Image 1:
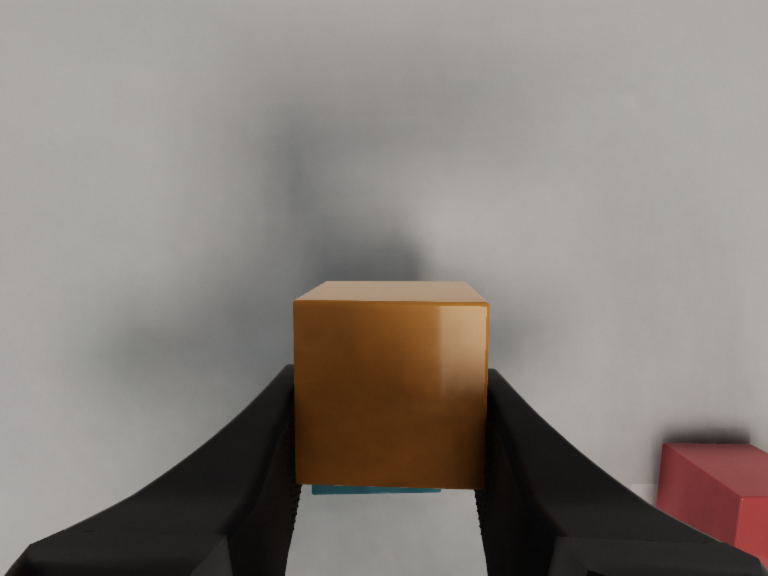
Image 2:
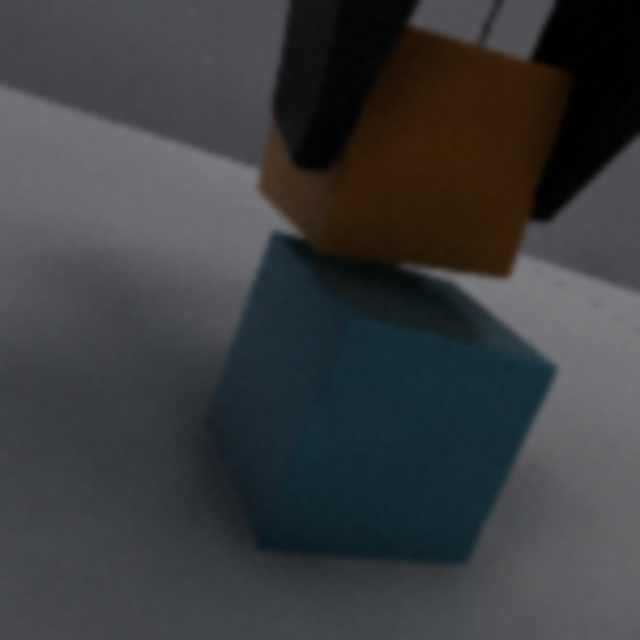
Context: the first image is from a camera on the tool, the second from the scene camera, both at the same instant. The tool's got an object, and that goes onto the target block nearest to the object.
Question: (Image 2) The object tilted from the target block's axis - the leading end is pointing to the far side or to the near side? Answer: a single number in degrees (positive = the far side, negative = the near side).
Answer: 4
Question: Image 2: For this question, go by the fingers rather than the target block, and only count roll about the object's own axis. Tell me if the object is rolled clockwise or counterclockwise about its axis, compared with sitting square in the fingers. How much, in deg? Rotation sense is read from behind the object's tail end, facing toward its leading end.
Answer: Counterclockwise, 1°
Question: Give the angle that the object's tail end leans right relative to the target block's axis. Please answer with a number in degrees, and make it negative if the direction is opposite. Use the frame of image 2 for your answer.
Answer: -6
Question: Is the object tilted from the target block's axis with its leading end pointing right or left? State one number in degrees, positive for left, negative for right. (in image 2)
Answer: -6
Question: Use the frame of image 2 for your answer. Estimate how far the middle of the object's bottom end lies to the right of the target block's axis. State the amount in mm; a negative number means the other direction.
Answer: -9.9
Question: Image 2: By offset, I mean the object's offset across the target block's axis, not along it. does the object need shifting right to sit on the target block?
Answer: yes
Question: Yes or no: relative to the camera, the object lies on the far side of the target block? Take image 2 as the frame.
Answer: Yes
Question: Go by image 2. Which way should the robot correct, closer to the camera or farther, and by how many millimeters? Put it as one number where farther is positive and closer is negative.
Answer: -25.0 mm
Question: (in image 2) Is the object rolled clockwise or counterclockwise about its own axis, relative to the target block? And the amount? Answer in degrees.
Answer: Counterclockwise, 1°
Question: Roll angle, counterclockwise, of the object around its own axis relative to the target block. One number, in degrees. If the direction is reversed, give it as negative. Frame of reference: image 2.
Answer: 1
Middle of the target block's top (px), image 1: [378, 432]
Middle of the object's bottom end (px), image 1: [394, 349]
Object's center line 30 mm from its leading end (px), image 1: [390, 382]
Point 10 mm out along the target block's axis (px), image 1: [381, 447]
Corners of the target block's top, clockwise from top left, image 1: [311, 367], [447, 367], [442, 494], [310, 497]
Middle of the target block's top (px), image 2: [411, 294]
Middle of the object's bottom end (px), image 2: [377, 233]
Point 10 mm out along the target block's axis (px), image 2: [433, 241]
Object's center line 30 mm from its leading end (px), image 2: [418, 85]
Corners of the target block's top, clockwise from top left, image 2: [270, 227], [452, 280], [564, 366], [350, 313]
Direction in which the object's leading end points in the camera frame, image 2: [-0.27, 0.92, 0.28]
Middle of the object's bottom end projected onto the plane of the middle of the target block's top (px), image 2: [371, 250]
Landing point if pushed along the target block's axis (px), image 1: [393, 346]
